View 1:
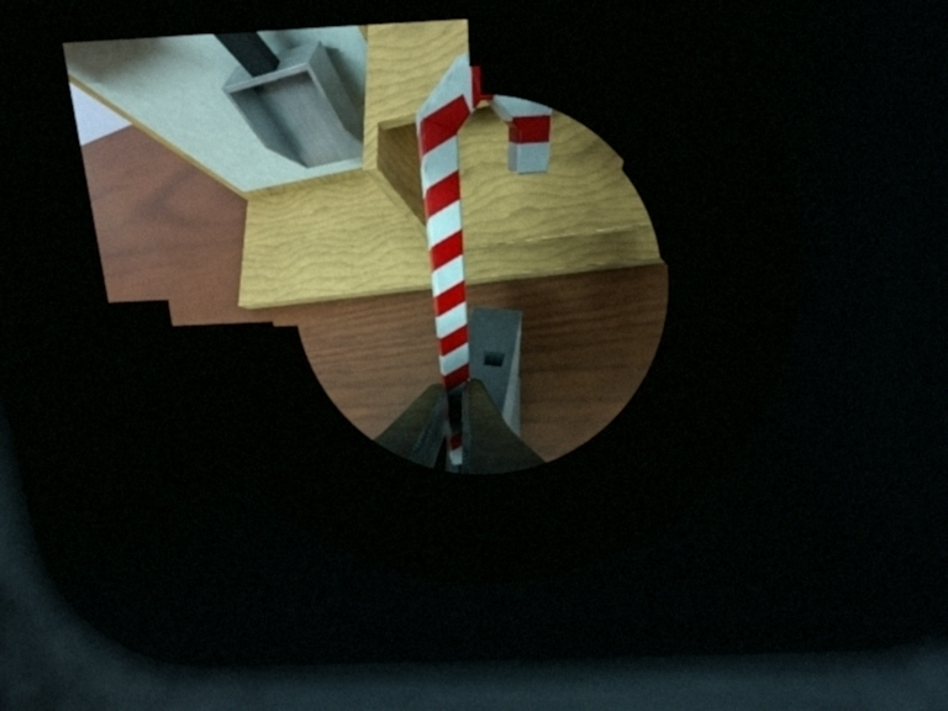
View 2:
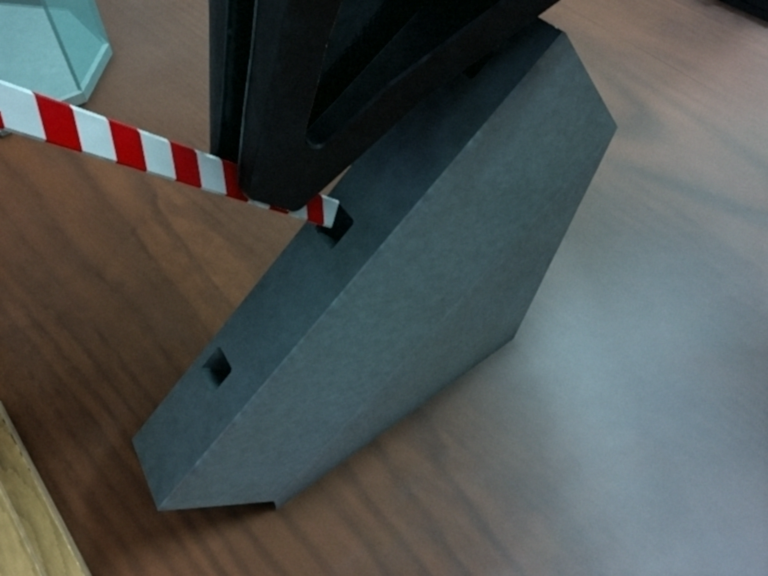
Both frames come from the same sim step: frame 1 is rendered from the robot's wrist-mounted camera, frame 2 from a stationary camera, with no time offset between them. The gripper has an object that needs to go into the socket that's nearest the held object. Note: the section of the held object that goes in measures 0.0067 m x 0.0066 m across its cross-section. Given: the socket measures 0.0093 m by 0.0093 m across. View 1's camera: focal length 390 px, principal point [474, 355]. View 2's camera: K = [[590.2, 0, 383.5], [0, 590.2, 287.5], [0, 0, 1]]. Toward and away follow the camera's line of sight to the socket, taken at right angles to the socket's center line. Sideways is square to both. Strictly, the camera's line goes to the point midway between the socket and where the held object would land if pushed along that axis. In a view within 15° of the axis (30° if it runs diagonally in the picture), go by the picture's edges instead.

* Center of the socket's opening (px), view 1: [467, 461]
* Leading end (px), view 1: [461, 455]
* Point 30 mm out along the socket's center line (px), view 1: [463, 396]
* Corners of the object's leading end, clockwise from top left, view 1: [448, 450], [469, 445], [474, 461], [452, 466]
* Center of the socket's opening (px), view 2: [333, 225]
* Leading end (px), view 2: [327, 212]
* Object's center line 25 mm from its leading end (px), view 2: [242, 184]
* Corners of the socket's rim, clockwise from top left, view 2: [336, 200], [355, 221], [331, 250], [313, 228]
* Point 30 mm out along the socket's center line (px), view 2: [242, 180]
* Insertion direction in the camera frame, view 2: [0.56, 0.23, 0.80]
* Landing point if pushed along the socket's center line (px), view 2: [342, 220]
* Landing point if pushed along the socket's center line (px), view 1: [462, 467]

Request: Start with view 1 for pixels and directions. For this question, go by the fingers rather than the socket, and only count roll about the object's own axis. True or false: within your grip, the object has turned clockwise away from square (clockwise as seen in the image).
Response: False

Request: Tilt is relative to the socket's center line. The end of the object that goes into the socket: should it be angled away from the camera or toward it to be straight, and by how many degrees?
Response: Away from the camera, 7°

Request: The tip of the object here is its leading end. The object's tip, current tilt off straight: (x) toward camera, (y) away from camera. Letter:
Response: x

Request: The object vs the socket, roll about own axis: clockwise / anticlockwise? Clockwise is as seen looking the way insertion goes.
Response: Anticlockwise

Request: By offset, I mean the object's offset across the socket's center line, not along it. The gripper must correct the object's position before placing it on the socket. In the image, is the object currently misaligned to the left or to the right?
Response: To the left

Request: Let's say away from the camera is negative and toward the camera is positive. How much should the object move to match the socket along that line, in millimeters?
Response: -2.1 mm

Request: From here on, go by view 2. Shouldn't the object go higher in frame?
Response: No

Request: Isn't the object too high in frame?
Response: Yes
